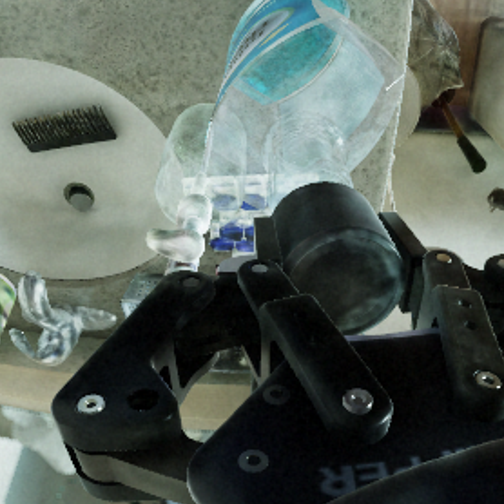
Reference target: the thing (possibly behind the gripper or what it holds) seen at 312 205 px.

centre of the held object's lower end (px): [322, 231]
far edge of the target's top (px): [316, 236]
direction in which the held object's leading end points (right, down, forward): [0.02, -0.37, 0.93]
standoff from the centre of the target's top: 15.5 mm
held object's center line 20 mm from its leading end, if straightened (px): [327, 268]
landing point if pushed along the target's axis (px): [318, 207]
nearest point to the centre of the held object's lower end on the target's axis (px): [315, 229]

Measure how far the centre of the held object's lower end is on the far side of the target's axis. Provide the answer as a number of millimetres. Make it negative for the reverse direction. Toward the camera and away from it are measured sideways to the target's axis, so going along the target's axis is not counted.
+1.7

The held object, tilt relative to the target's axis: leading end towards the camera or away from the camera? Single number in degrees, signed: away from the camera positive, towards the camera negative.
+15

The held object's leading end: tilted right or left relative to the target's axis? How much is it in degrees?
6° left

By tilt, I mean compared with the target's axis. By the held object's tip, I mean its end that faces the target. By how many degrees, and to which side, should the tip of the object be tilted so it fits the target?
6° to the right
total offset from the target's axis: 3.1 mm
